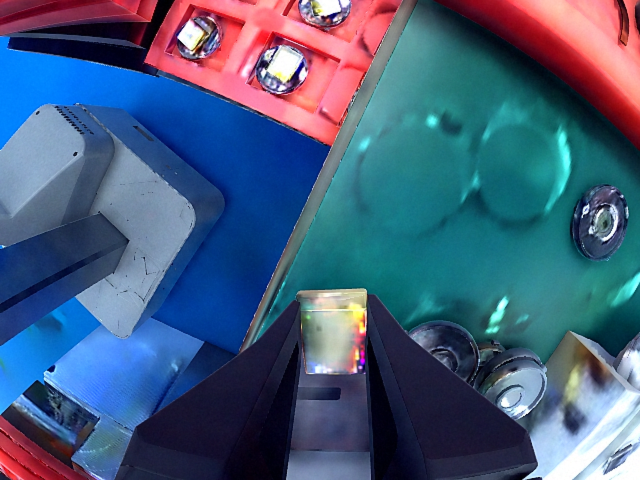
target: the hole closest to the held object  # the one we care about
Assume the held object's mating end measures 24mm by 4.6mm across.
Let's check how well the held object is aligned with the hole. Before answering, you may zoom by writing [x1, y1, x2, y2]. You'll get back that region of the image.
[210, 240, 450, 480]
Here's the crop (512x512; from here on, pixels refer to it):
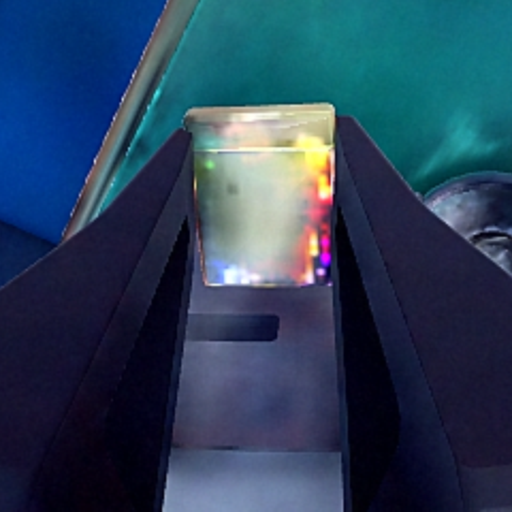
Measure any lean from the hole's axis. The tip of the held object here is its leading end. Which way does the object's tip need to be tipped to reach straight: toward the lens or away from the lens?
Away from the lens, by 3.3°.
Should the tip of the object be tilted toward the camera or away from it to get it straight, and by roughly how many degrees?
Away from the camera, 3.3°
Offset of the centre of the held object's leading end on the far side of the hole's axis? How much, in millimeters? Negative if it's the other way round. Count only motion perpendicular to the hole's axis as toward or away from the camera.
-3
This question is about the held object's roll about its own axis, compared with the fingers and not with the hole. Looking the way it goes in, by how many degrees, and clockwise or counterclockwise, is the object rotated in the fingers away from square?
It's rotated 4.2° clockwise away from square.
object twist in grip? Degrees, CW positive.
+4.2°
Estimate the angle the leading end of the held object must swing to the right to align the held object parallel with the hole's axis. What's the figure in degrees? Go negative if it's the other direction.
0.7
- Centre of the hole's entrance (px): [206, 327]
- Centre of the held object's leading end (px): [271, 281]
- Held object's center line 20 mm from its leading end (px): [264, 183]
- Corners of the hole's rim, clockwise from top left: [142, 311], [280, 314], [277, 341], [132, 337]
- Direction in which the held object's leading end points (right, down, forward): [0.08, 0.98, 0.21]
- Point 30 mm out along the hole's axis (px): [186, 195]
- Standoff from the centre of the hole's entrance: 12 mm
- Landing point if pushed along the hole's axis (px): [275, 328]
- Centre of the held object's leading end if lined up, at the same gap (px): [199, 280]
